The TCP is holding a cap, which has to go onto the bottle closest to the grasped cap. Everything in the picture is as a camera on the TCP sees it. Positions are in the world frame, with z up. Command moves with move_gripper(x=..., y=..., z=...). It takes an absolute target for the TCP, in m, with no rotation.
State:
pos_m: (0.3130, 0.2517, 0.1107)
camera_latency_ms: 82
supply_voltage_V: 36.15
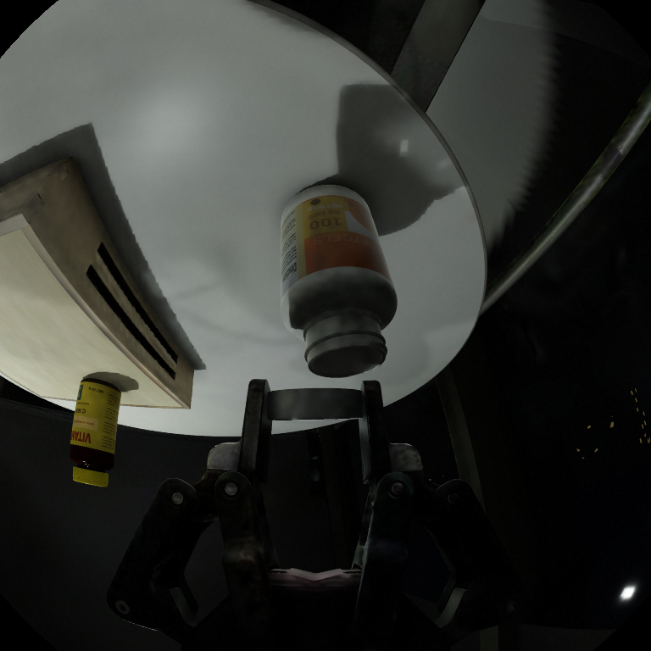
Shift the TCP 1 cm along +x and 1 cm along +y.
move_gripper(x=0.3230, y=0.2617, z=0.1107)
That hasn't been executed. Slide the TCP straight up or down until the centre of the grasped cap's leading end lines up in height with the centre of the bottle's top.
move_gripper(x=0.3130, y=0.2517, z=0.0981)
